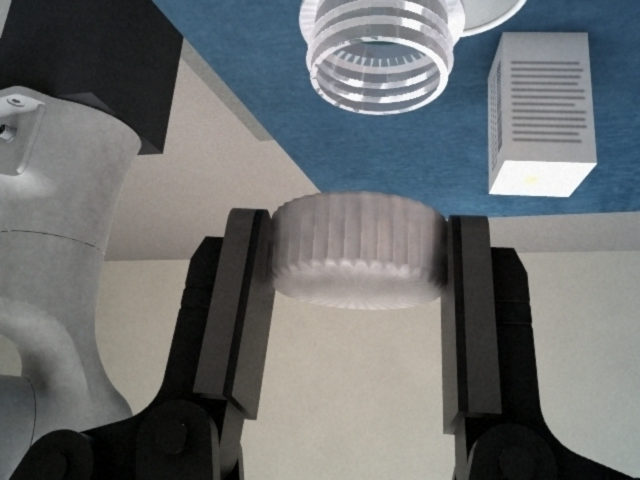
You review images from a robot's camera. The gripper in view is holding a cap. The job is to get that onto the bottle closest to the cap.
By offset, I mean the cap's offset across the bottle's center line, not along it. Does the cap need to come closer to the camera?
Yes.

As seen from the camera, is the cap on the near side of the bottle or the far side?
far

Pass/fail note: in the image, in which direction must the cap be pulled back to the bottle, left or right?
Right

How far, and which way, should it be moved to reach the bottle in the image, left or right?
2.2 mm right
